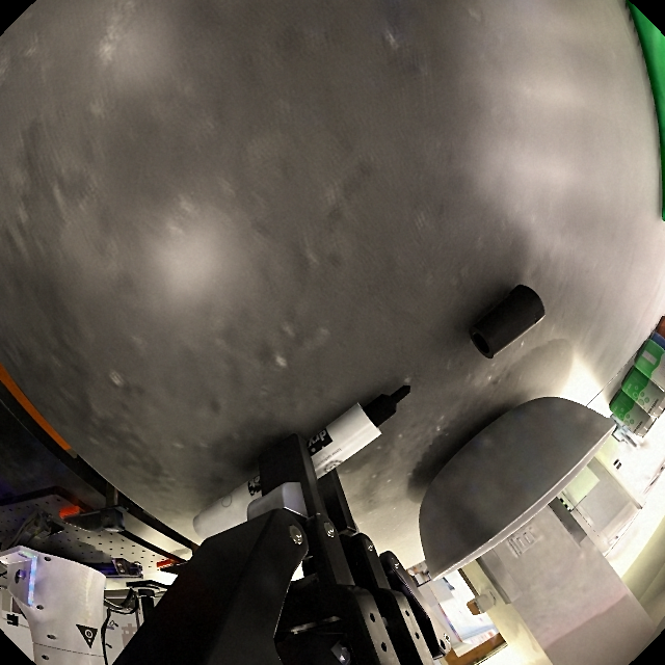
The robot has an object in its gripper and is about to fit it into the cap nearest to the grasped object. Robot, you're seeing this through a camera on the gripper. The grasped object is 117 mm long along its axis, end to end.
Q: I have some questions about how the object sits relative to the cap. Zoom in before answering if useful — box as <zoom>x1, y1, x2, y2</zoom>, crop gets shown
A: <zoom>320, 200, 550, 430</zoom>
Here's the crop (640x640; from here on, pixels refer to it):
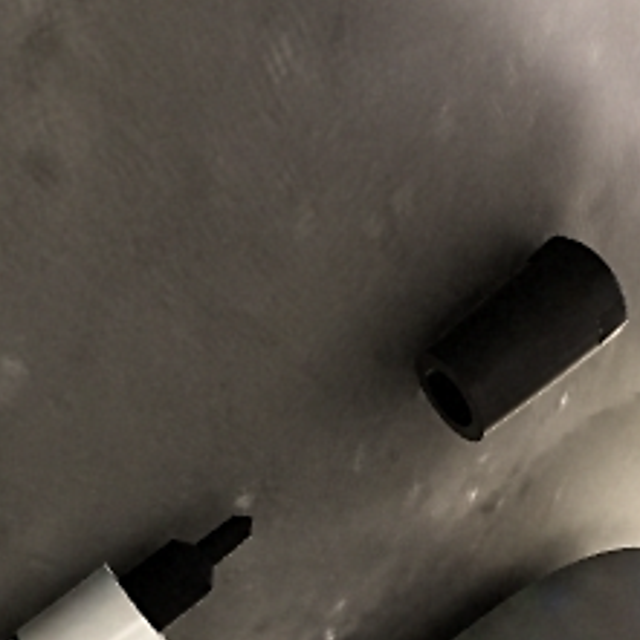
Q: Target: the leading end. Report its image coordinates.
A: (253, 516)
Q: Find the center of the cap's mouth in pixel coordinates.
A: (448, 398)
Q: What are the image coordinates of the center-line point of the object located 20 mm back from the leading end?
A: (143, 602)
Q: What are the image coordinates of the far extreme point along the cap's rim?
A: (438, 405)
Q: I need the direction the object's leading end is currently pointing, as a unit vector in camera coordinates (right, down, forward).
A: [0.79, -0.61, 0.03]
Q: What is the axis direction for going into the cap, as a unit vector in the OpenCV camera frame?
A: [0.83, -0.55, -0.01]
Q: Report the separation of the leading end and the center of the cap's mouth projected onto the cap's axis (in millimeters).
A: 34.2 mm
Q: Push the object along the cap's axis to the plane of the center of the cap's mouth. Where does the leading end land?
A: (434, 385)
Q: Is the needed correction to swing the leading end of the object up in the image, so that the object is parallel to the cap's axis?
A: No
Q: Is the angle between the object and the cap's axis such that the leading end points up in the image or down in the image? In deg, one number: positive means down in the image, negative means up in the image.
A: -5
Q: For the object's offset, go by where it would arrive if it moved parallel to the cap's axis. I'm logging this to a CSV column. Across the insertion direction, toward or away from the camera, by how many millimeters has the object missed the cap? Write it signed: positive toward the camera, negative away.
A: -1.9
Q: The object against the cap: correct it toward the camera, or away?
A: toward the camera
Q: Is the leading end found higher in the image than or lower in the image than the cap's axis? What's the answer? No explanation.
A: Higher
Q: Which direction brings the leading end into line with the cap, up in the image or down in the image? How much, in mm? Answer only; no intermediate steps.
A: Down, 2.9 mm
